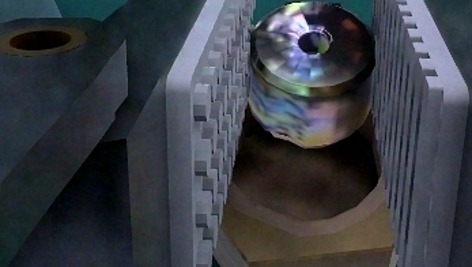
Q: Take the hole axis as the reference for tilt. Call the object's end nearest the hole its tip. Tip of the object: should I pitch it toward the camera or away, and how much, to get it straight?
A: Away, 6.3°
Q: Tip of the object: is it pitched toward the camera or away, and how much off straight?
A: Toward, 6.3°
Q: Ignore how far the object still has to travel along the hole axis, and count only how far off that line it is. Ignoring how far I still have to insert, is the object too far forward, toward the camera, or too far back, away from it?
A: It's too far back.
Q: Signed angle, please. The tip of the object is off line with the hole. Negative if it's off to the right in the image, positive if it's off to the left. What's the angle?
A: 3.8°
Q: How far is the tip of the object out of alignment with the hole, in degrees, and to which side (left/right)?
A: 3.8 degrees, left
